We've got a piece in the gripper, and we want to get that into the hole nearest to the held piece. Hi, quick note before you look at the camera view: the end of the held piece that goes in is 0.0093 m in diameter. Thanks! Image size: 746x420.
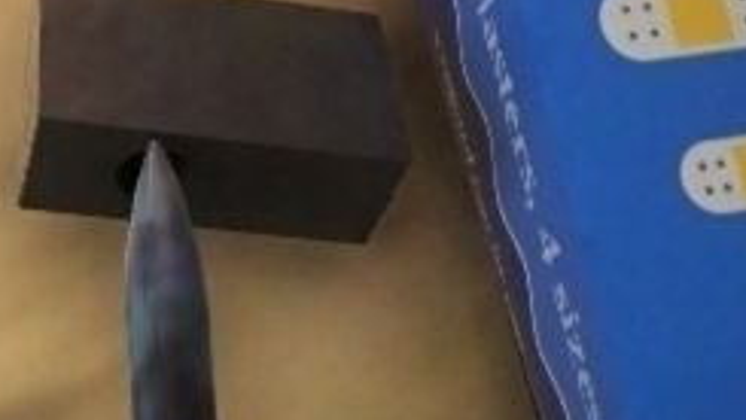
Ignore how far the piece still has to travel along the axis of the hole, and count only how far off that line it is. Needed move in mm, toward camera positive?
-7.0 mm

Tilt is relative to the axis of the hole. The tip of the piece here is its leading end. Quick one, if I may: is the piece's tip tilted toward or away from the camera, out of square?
Toward

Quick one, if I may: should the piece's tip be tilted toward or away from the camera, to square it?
Away
